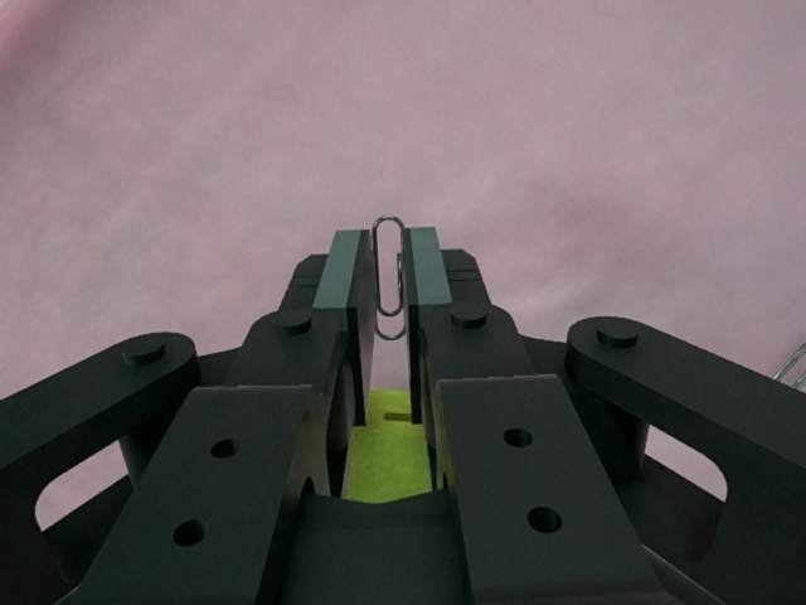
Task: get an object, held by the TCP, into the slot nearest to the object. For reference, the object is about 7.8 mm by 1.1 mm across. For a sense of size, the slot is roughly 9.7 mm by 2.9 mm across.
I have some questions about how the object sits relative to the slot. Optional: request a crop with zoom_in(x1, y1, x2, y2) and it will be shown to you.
zoom_in(300, 190, 560, 450)
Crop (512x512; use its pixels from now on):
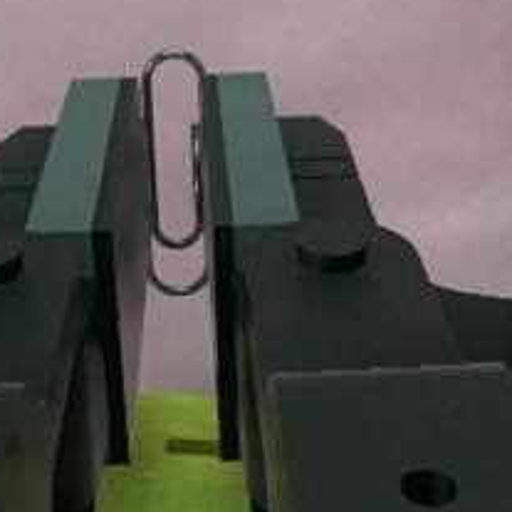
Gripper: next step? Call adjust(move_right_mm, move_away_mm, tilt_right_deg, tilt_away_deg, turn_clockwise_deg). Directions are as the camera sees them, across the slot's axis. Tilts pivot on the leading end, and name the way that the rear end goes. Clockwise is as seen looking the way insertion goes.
adjust(2.3, -6.7, 0, -3, 9)
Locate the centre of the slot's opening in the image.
(206, 447)
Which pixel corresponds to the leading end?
(180, 296)
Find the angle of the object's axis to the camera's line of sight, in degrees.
63 degrees
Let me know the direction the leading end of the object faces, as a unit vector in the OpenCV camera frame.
[0.03, 0.92, 0.39]
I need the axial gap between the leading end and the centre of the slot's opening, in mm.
16.0 mm
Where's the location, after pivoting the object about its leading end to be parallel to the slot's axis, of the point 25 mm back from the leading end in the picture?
(170, 84)
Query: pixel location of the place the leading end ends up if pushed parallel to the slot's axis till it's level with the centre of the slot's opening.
(185, 414)
